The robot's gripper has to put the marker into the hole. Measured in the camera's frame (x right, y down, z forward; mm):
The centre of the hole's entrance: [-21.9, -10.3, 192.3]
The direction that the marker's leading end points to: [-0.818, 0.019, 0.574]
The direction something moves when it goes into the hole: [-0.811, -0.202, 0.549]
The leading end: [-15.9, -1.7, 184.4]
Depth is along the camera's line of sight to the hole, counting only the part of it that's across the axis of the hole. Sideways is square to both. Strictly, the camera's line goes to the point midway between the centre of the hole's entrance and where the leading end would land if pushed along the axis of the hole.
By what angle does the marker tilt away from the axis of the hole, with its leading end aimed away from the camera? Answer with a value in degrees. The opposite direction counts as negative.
+2.6
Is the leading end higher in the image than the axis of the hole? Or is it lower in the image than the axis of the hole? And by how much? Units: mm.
lower, 6.9 mm
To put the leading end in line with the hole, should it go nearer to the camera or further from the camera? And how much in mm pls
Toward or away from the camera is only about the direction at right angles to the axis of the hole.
further, 2.3 mm
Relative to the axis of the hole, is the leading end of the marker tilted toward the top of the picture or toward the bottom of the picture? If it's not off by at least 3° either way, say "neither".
down
